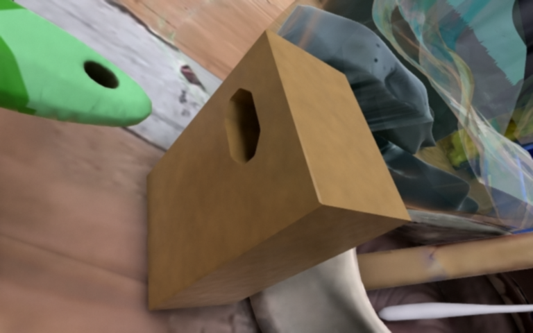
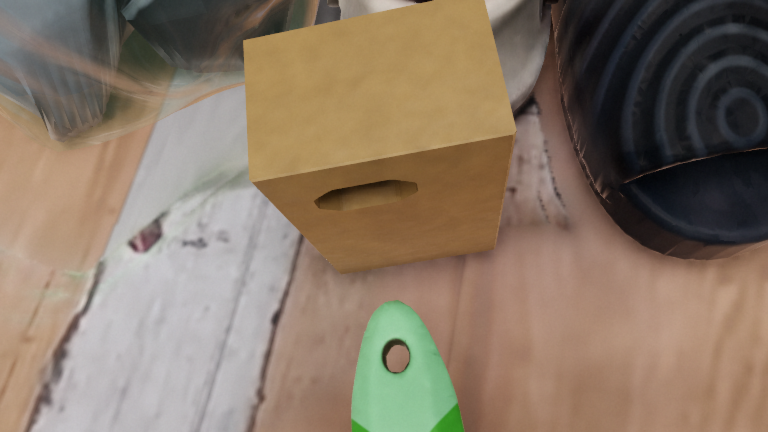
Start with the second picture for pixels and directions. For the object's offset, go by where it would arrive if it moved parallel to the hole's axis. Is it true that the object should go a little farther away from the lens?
No

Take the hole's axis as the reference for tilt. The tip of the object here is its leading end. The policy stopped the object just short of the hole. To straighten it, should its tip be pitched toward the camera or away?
Its tip should be pitched toward the camera.

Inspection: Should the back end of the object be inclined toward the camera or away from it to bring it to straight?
The back end should be inclined 9° away from the camera.

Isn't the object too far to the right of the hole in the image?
Yes

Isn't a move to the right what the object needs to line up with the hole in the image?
No
